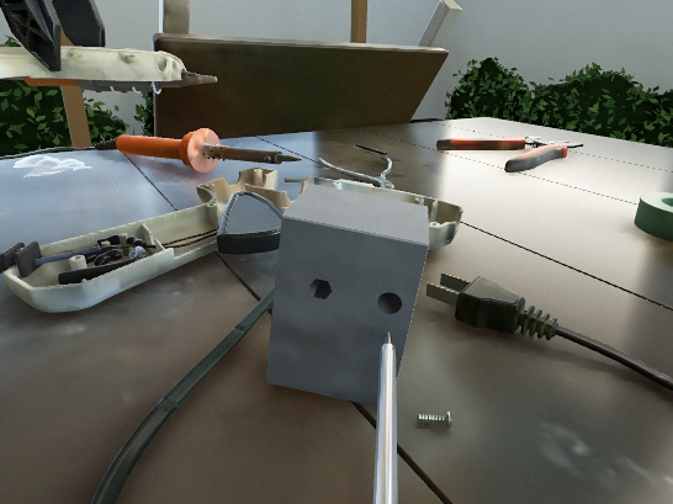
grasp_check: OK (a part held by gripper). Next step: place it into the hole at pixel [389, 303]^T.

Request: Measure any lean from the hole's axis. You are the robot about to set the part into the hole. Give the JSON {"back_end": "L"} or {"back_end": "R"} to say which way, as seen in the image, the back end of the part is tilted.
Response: {"back_end": "R"}
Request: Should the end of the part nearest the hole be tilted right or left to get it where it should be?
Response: right
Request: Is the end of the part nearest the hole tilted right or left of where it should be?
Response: left
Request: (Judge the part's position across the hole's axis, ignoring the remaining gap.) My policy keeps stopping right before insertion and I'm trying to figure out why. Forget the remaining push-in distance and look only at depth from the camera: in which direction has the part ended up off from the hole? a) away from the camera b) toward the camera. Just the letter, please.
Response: a
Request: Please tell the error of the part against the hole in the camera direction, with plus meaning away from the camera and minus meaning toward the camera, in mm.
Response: +8 mm
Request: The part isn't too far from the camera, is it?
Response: Yes, it is.
